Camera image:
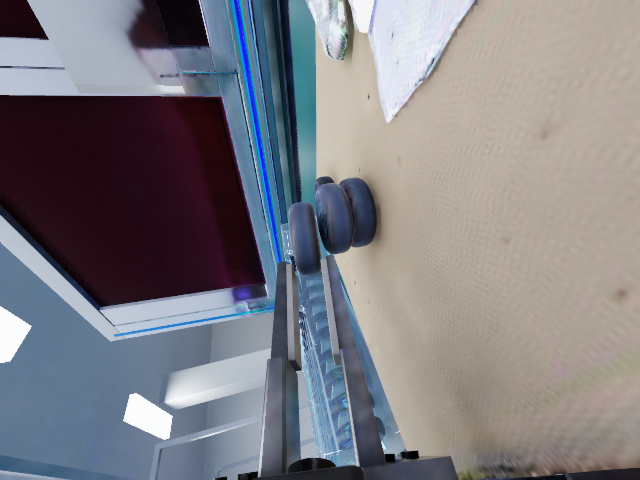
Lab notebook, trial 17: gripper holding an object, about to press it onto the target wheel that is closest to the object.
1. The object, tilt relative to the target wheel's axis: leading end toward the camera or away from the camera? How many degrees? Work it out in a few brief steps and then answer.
If it were straight, the object would be seen about 80° from end-on
It's seen about 91° from end-on
Its rear end leans 91 - 80 = 11° away from the camera, so its leading end points toward the camera
Final answer: toward, 11 degrees
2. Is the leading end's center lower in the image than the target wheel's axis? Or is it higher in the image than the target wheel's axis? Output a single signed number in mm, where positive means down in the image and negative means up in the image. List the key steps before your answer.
Leading end at (318, 236), target wheel at (321, 220)
Gap along the axis ≈ 4.4 mm
Pushed straight on, it lands at (325, 235)
Its miss has a component of 15.3 px down in the image
Scale that way ≈ 1.64 px/mm
Offset = 15.3 / 1.64 = 9.3 mm
Final answer: 9.3
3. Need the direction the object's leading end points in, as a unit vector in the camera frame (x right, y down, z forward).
[0.99, -0.15, -0.01]
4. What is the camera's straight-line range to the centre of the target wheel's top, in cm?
15.9 cm
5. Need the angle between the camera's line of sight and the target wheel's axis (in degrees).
79 degrees
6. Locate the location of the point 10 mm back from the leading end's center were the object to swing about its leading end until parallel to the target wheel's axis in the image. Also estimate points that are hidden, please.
(301, 239)
